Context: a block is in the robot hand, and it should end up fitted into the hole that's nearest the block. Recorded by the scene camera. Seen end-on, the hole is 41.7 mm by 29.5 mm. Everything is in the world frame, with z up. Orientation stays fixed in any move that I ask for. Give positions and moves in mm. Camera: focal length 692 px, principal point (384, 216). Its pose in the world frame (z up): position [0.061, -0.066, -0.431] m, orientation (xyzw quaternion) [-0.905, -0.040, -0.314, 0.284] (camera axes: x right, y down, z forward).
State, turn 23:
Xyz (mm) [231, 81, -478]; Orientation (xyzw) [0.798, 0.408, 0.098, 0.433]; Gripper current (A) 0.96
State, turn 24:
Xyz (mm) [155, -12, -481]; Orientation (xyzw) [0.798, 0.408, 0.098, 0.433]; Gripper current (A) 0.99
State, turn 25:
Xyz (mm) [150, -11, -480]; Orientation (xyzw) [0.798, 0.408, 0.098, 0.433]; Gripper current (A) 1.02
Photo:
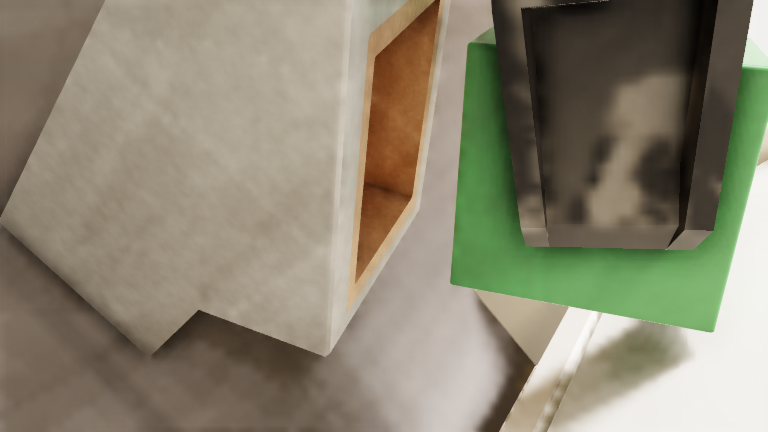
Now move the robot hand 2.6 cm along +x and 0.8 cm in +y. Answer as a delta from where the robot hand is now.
[26, 8, 0]
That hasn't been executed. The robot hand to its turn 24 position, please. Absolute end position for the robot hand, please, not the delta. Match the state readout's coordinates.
[155, -12, -481]
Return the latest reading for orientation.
[0.798, 0.408, 0.098, 0.433]
